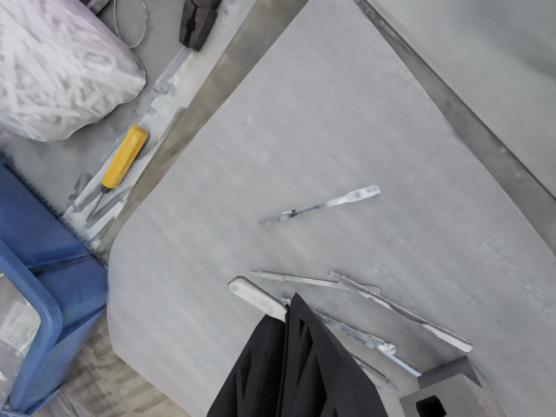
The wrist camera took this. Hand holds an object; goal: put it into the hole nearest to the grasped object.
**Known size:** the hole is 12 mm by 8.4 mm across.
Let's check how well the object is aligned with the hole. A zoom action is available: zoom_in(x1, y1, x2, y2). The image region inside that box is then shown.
zoom_in(320, 277, 460, 417)
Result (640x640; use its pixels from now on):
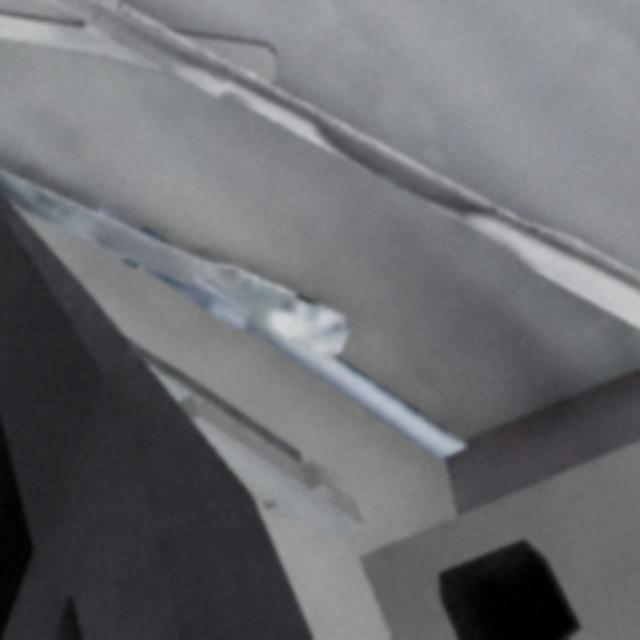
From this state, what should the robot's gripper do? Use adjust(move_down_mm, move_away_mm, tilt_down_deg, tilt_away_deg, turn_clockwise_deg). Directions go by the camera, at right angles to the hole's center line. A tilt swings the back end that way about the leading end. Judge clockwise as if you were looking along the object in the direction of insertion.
adjust(0.4, -5.4, 4, -4, 1)
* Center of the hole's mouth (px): [504, 603]
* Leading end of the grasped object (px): [344, 520]
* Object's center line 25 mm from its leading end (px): [210, 432]
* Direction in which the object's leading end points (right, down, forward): [0.70, 0.61, 0.37]
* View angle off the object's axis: 31 degrees
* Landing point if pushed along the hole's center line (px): [454, 575]
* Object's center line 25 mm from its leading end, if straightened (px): [222, 458]
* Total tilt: 6 degrees
